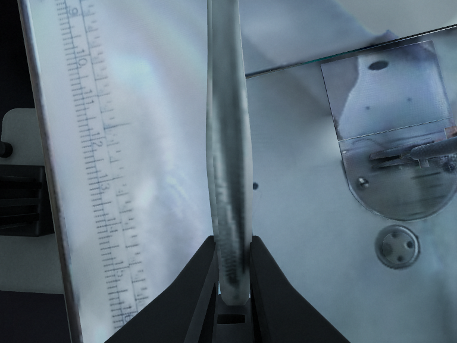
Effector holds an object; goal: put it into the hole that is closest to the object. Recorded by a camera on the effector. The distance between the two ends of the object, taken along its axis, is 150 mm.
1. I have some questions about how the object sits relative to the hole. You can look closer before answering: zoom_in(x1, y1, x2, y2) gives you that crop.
zoom_in(170, 183, 330, 343)
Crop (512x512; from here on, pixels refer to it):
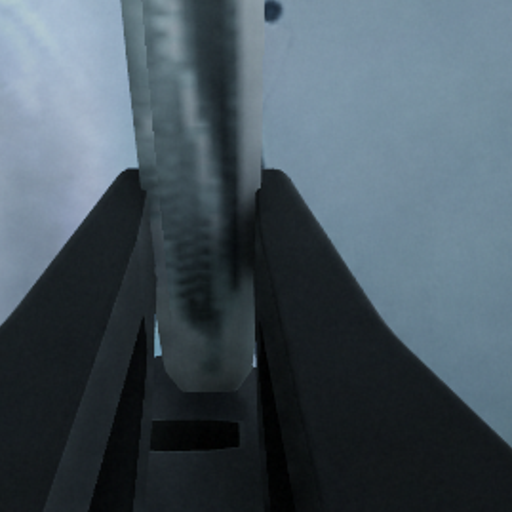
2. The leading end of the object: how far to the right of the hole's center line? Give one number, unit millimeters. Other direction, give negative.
3.1
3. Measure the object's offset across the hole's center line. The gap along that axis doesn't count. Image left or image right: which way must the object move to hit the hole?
Image left
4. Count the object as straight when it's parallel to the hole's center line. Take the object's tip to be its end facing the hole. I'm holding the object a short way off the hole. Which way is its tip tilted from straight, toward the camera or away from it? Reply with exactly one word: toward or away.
away
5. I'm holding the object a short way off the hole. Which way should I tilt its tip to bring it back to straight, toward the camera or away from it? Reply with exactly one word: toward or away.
toward
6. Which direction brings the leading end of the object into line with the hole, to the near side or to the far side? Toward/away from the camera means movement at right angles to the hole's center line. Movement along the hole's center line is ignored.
near side
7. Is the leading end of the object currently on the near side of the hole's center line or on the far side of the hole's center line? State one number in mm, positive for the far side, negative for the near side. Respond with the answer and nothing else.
5.0
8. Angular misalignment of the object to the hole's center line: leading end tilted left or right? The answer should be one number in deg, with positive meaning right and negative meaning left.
-0.2
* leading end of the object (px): [209, 378]
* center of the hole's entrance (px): [187, 435]
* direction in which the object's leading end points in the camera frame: [0.03, 0.74, 0.67]
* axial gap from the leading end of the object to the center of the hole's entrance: 3.9 mm
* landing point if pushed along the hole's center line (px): [210, 401]
